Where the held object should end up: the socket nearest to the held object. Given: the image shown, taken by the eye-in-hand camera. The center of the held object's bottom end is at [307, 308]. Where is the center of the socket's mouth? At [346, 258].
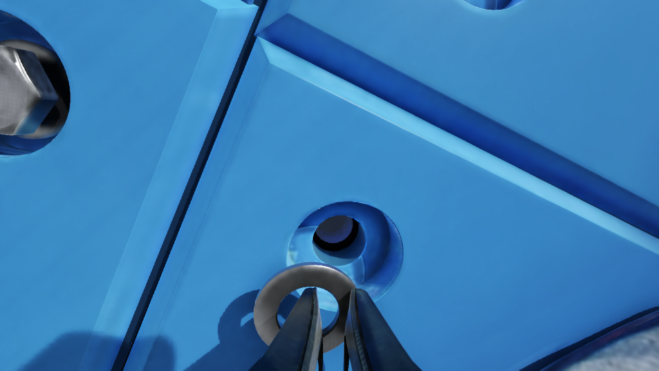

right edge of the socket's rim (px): [403, 243]
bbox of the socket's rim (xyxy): [287, 201, 403, 311]
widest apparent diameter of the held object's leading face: 106 px
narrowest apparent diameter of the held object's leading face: 89 px
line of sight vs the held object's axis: 37°
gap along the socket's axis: 19 mm
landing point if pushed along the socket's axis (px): [304, 276]
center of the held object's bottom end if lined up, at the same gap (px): [357, 286]

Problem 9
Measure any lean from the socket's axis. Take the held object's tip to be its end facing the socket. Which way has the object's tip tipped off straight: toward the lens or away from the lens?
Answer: Toward the lens, by 5°.

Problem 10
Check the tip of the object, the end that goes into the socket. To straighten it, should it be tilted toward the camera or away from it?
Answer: Away from it

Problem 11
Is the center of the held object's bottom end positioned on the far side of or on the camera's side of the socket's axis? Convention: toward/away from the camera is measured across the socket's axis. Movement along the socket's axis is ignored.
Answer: far side
